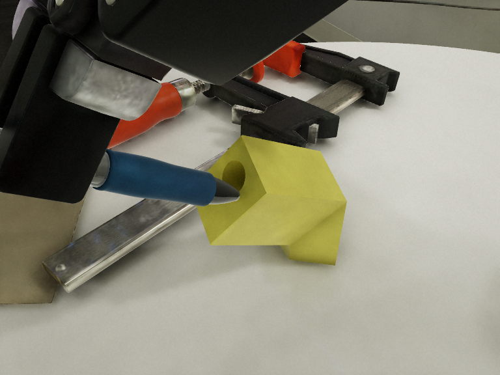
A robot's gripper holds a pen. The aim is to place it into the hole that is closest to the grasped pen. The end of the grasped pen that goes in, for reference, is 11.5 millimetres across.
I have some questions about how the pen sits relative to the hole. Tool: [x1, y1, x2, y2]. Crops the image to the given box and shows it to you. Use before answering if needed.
[130, 120, 290, 280]
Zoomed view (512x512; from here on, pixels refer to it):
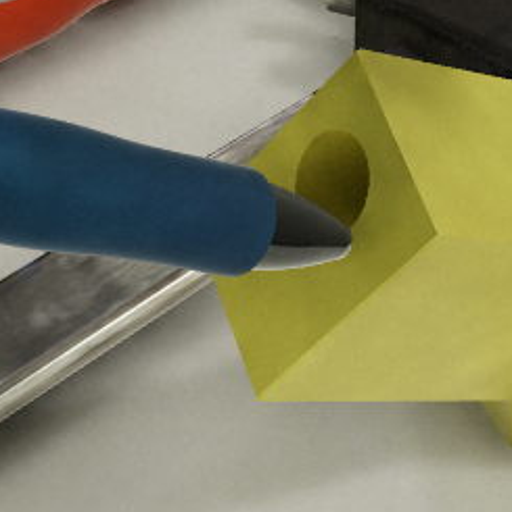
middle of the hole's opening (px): (331, 183)
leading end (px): (340, 241)
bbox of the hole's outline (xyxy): [295, 129, 369, 237]
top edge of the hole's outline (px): (337, 128)
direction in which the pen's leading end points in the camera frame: [0.65, 0.15, 0.74]
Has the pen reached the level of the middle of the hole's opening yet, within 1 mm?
yes
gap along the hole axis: 0.9 mm
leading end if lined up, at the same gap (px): (325, 182)
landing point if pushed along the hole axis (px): (346, 242)
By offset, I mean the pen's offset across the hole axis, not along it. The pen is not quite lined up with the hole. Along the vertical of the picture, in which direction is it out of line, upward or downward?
Downward
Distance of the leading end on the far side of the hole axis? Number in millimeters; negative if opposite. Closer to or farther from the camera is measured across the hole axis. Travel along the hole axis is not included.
-3.4
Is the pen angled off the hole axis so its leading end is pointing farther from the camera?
yes
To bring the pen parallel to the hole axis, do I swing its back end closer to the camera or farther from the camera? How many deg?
4.3° farther
